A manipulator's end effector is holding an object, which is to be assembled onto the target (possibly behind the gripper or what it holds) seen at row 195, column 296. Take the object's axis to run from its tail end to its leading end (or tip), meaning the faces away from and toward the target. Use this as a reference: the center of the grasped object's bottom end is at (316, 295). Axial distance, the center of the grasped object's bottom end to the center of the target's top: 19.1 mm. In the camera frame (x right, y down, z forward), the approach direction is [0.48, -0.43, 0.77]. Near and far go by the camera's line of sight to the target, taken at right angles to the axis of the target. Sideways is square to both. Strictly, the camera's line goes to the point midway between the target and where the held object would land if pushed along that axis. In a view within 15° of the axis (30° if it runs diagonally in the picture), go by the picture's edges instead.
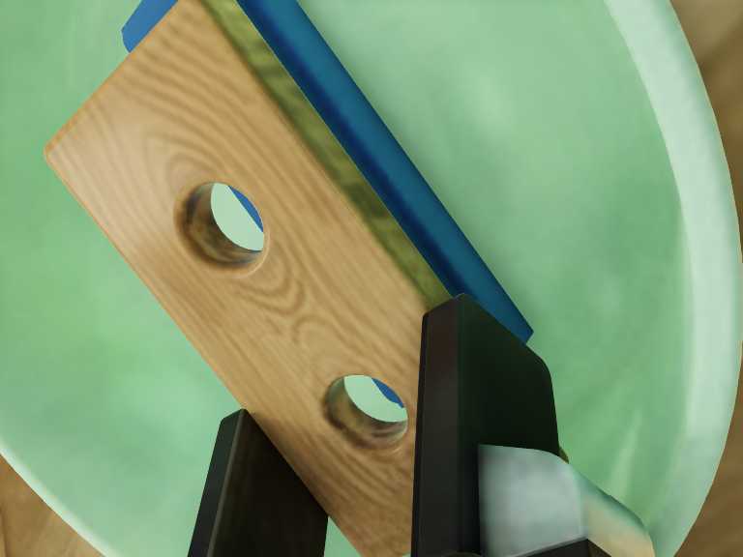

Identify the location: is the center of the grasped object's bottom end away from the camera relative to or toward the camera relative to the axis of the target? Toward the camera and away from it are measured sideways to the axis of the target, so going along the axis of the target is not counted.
toward

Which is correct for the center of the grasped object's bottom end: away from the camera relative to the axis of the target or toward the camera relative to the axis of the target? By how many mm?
toward, 7 mm

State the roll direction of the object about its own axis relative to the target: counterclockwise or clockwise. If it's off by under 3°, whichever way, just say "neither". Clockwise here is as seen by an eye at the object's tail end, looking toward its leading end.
neither

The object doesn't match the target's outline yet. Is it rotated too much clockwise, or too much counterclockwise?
It's rotated too much clockwise.

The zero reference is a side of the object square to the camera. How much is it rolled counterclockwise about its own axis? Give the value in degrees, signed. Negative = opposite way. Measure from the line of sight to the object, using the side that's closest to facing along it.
-10.7

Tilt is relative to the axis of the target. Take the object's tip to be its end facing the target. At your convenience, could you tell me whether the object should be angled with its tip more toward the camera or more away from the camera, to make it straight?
Toward

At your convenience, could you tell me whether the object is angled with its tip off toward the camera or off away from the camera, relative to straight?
Away
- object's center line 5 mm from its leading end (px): (303, 308)
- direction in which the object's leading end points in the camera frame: [0.35, -0.40, 0.84]
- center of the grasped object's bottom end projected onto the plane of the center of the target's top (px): (372, 248)
